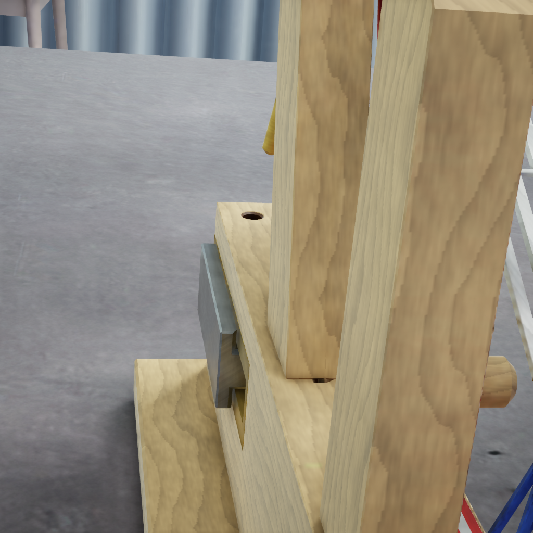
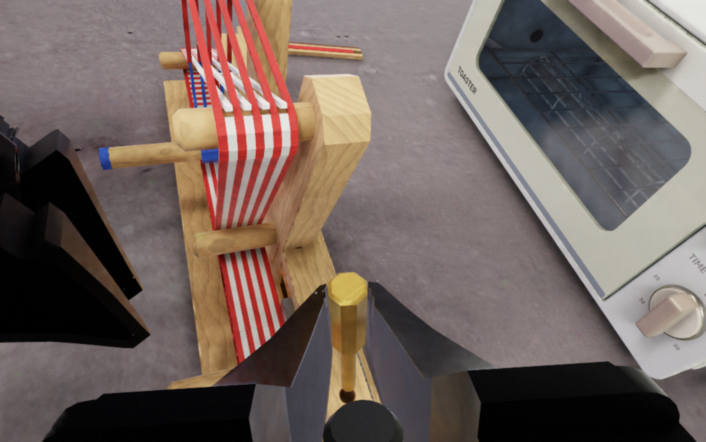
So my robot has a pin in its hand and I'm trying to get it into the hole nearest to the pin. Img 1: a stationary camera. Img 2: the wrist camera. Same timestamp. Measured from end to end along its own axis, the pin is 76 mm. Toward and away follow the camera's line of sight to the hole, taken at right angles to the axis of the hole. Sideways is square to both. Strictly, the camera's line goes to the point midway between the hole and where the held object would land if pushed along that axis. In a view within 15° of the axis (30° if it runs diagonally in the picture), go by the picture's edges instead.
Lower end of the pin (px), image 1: [269, 153]
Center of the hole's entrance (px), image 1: [252, 215]
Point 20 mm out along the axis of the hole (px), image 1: [256, 159]
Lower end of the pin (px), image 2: [348, 385]
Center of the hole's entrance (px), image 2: [347, 394]
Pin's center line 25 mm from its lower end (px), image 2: [348, 360]
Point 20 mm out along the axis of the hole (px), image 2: [356, 380]
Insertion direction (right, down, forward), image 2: [-0.20, 0.61, 0.77]
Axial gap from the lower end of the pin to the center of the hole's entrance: 21.7 mm
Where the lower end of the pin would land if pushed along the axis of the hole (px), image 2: [339, 401]
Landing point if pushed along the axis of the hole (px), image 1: [264, 214]
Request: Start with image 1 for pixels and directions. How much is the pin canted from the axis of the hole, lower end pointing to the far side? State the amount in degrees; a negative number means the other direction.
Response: 5.0
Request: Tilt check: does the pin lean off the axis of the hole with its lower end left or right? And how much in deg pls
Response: 10.4° left
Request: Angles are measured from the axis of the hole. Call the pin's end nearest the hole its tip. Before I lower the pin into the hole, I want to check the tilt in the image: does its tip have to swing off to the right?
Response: Yes
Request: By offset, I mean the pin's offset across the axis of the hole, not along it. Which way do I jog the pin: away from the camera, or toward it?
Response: toward
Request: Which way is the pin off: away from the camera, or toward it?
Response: away
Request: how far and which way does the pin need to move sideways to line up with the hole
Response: 4.2 mm left
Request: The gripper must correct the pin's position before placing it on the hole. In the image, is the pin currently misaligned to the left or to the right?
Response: To the right
